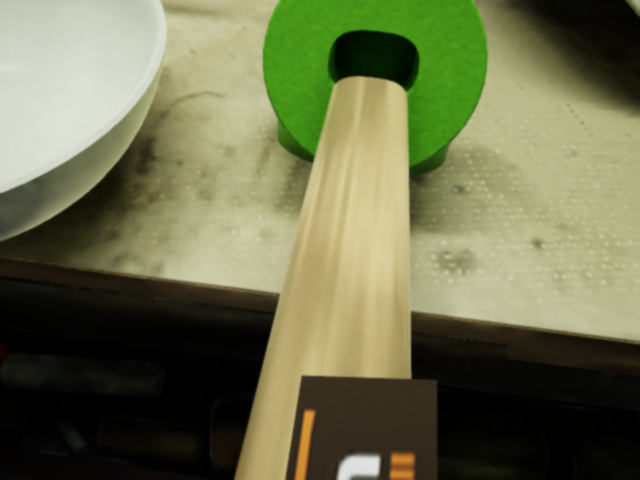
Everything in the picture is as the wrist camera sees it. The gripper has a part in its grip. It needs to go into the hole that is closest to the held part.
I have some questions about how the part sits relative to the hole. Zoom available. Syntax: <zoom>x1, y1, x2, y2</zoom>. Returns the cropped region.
<zoom>270, 0, 530, 260</zoom>
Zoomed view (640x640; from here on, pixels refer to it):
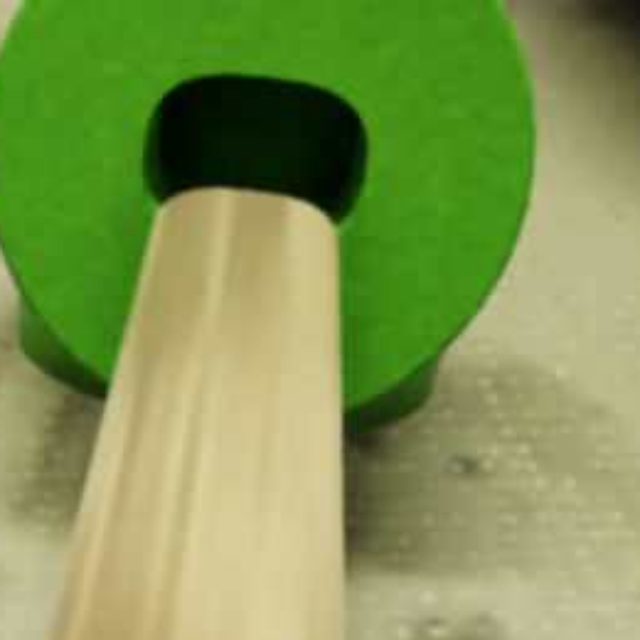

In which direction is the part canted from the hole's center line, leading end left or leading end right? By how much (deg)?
right, 0.6 degrees

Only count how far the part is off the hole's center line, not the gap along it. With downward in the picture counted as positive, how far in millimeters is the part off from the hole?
+9.6 mm

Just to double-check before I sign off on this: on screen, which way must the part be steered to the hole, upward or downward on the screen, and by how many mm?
Upward, 9.6 mm

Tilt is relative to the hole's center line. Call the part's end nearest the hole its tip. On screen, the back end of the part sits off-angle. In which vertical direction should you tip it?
Up

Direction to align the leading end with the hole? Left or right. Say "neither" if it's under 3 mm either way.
neither
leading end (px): (242, 255)
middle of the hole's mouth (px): (253, 164)
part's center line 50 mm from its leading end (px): (217, 459)
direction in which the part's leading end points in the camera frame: [0.11, -0.54, 0.83]
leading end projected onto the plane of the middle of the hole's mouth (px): (243, 246)
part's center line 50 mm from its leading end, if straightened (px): (225, 380)
